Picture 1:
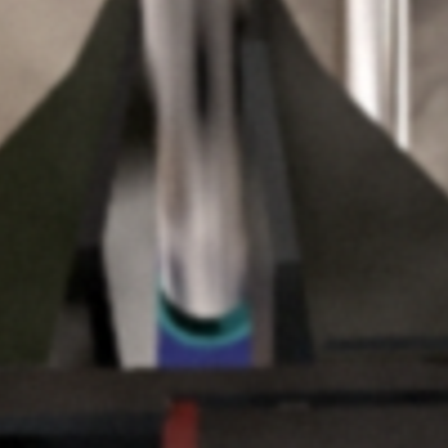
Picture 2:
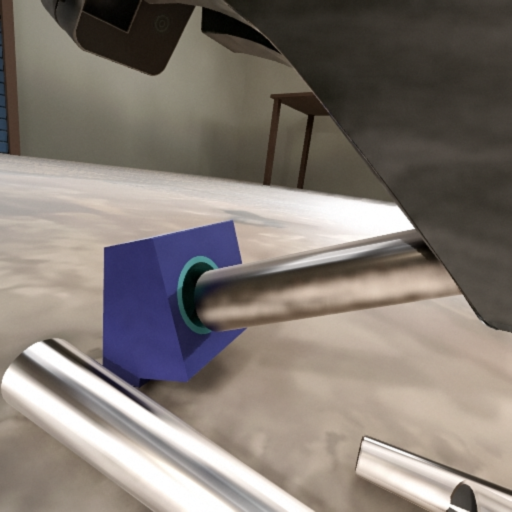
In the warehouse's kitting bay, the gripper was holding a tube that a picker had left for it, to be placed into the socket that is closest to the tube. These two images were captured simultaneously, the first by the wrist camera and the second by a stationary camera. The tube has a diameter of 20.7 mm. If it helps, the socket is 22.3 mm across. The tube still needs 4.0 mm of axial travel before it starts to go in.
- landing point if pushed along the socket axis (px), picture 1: (209,282)
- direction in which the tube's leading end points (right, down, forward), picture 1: [0.04, 0.49, 0.87]
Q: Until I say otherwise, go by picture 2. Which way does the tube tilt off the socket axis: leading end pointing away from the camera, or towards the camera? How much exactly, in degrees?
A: 6 degrees away
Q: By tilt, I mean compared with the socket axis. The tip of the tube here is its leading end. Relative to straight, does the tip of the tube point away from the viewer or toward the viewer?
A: away
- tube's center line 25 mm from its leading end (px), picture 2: (278,289)
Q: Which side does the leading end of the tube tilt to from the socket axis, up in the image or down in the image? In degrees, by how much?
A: 5 degrees down
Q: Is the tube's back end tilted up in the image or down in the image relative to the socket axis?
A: up
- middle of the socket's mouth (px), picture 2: (204,294)
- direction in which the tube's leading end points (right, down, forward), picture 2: [-0.82, 0.21, 0.54]
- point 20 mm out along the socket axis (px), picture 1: (201,246)
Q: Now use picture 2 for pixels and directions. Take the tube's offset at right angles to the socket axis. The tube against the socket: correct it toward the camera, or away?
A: toward the camera
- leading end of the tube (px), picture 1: (207,273)
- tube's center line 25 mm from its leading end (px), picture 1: (205,224)
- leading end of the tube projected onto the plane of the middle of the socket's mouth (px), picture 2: (206,301)
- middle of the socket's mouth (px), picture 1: (210,292)
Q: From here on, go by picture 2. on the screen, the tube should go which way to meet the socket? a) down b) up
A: b
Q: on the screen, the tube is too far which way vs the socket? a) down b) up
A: a
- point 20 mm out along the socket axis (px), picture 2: (255,290)
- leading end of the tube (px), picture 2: (215,300)
